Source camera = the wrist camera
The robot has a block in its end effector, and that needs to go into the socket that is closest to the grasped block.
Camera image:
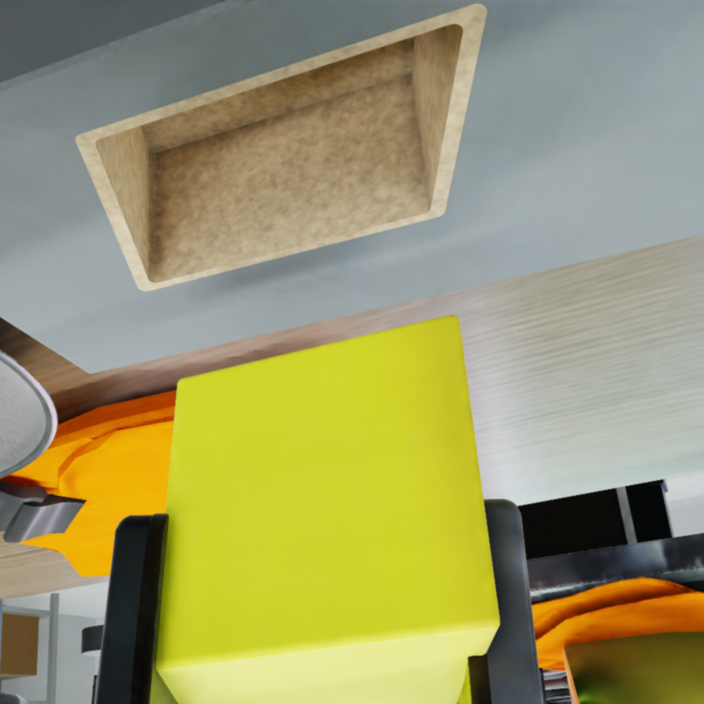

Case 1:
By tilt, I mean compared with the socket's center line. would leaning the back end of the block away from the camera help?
yes
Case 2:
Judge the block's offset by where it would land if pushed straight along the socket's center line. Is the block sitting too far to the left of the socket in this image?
No
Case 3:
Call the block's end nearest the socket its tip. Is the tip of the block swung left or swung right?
It's swung right.
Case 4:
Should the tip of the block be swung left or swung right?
It should be swung left.
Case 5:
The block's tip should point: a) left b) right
a
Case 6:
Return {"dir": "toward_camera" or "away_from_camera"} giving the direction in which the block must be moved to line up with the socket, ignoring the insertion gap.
{"dir": "toward_camera"}
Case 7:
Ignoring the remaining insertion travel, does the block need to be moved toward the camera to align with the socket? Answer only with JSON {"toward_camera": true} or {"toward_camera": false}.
{"toward_camera": true}
